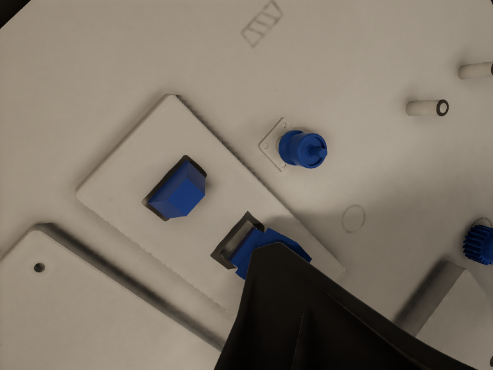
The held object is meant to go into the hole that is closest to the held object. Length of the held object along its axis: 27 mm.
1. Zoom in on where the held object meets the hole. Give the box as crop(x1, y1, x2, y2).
crop(200, 200, 300, 300)
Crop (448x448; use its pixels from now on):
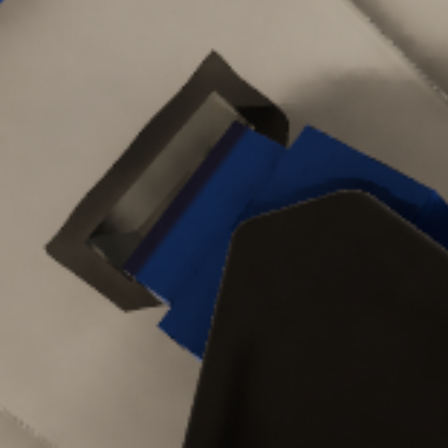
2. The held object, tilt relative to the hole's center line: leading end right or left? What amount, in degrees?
Left, 12 degrees
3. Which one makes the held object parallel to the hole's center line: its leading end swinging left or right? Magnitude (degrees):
Right, 12 degrees
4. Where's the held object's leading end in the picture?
(202, 215)
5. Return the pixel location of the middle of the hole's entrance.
(184, 196)
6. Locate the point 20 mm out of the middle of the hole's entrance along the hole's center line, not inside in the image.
(276, 273)
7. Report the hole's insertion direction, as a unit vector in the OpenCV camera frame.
[-0.39, -0.18, 0.90]
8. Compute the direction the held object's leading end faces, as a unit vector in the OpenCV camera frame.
[-0.57, -0.22, 0.79]
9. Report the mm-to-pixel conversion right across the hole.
10.0
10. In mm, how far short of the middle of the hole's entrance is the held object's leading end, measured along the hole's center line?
4.8 mm
